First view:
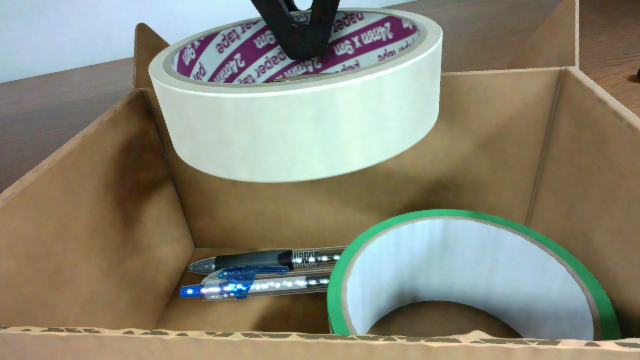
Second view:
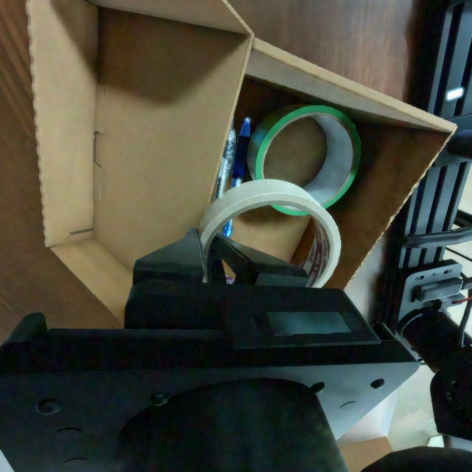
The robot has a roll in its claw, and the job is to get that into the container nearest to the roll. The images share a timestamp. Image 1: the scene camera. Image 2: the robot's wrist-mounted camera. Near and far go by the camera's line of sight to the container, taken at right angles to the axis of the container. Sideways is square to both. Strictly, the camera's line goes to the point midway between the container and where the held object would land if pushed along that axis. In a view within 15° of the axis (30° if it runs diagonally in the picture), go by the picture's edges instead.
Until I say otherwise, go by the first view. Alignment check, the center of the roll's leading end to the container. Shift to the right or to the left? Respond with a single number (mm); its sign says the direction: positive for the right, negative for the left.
5.4

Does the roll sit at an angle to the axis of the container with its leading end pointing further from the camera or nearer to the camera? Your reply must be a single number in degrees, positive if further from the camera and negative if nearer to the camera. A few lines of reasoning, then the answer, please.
Leading end at [304, 111]
20 mm back along its center line: [296, 54]
If it were straight, that would be at [297, 54]
The difference has a component of 0.2 px further from the camera
At about 0.92 px/mm, that's 0.2 / 0.92 = 0.2 mm
Its tail end leans asin(0.2 / 20) = 1° that way, so its leading end points nearer to the camera
Final answer: -1

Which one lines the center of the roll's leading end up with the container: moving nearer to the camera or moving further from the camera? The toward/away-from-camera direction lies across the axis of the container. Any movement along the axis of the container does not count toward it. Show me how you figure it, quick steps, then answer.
The first view: leading end at [304, 111], container at [326, 156]
The second view: leading end at [261, 241], container at [294, 234]
Let g be the gap along the axis, d the offset away from the first view's camera, and s the offset to the right in the first view
s ≈ -5.4 mm
In the first view it looks 16.3 mm out along the axis: 0.86 g + 0.5 d + 0.01 s = 16.3
In the second view it looks -7.5 mm out along the axis: 0.58 g - 0.55 d - 0.6 s = -7.5
Solving: g = 4.8 mm, d = 24.5 mm
Final answer: Nearer
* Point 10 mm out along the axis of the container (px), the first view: [323, 127]
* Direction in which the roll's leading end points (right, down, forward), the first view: [0.11, 0.83, 0.54]
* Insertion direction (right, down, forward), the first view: [0.09, 0.83, 0.55]
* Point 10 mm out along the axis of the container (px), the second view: [298, 241]
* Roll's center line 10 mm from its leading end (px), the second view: [264, 249]
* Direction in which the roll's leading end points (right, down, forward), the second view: [-0.09, -0.51, 0.86]
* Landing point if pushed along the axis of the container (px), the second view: [260, 238]
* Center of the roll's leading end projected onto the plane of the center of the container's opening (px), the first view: [305, 123]

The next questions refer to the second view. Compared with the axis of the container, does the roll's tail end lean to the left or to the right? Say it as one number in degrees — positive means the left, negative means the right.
1
